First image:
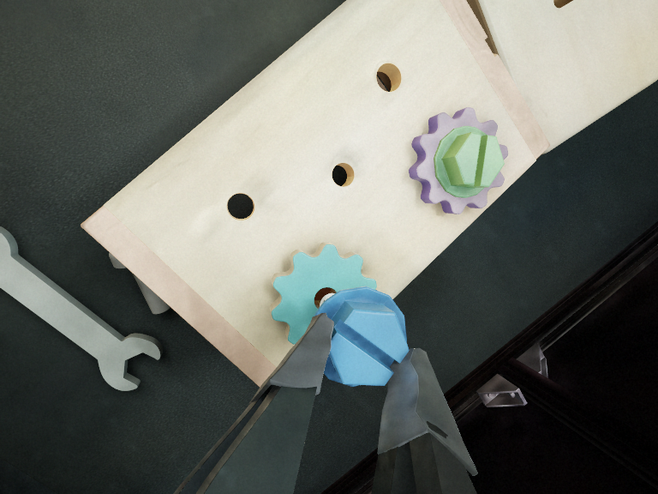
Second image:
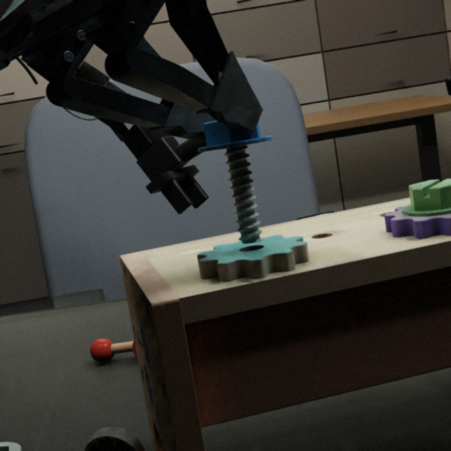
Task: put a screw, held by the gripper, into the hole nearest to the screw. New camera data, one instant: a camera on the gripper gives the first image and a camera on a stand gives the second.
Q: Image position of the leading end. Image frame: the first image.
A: (330, 303)

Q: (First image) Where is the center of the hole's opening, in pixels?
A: (326, 299)

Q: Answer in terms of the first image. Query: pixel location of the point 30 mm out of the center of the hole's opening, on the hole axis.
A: (344, 320)

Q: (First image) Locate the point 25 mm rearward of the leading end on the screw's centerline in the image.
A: (343, 317)

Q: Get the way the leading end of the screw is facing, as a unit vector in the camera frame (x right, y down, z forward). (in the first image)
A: [-0.20, -0.07, 0.98]

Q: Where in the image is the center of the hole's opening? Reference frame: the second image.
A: (251, 248)

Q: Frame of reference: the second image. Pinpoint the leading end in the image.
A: (251, 242)

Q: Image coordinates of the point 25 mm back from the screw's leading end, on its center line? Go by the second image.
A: (243, 189)

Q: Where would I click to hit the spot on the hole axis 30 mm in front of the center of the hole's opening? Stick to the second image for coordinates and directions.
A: (241, 186)

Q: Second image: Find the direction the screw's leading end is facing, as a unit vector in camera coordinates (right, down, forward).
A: [0.17, 0.98, 0.09]

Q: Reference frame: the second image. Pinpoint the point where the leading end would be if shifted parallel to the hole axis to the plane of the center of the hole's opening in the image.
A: (252, 248)

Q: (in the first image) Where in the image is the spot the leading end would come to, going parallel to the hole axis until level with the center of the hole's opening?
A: (329, 301)

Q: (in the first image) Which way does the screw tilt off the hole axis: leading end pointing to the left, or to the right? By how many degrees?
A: 2.6 degrees right

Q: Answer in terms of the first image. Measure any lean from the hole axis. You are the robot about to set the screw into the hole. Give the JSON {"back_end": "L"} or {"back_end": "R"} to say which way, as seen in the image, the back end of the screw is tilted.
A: {"back_end": "L"}

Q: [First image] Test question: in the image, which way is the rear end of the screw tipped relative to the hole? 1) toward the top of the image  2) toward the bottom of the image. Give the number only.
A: 1

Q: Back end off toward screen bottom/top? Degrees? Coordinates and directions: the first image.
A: Toward screen top, 3.6°

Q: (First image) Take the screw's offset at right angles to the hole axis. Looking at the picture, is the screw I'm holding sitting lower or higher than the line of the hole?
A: lower

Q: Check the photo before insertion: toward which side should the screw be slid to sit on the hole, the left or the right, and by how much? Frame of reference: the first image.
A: The left, 1.4 mm

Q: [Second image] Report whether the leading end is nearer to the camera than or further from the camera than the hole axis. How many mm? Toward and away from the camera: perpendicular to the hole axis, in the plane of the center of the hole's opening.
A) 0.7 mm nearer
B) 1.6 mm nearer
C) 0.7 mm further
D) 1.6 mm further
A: B
